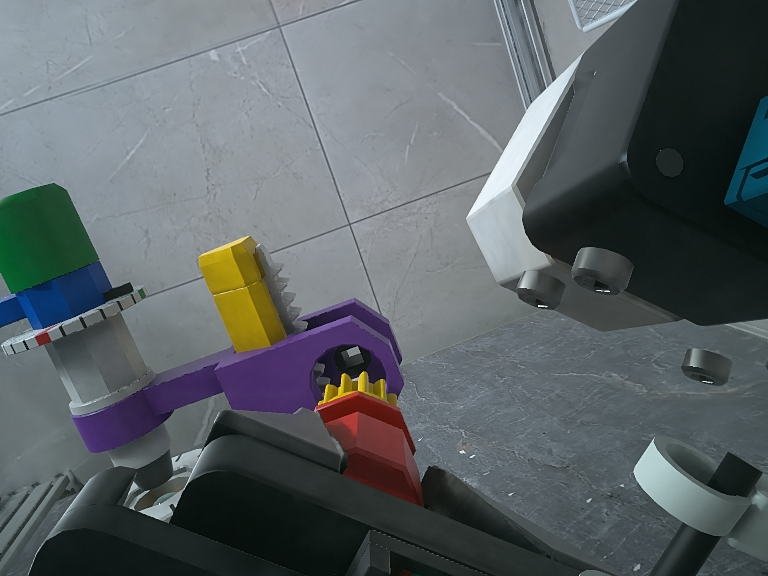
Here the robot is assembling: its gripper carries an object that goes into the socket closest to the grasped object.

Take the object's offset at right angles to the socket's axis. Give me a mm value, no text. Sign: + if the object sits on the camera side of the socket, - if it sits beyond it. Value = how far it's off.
2

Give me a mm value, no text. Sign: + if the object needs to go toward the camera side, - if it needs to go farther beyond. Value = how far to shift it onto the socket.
-2

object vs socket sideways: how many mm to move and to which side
4 mm, left

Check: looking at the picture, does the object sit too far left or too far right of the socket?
Too far right

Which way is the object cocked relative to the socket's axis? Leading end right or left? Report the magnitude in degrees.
1° left

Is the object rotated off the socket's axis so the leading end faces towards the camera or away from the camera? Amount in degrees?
1° towards

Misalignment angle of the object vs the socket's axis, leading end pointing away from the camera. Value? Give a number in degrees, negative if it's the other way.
-1
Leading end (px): x=359, y=382
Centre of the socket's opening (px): x=352, y=357
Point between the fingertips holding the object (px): x=364, y=460
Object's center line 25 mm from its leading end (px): x=358, y=411
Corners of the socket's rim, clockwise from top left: x=340, y=352, x=358, y=346, x=364, y=362, x=347, y=368
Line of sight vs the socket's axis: 19°
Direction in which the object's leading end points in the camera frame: [-0.02, -0.24, 0.97]
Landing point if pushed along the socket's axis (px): x=362, y=353
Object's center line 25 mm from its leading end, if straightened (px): x=356, y=410
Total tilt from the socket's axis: 2°
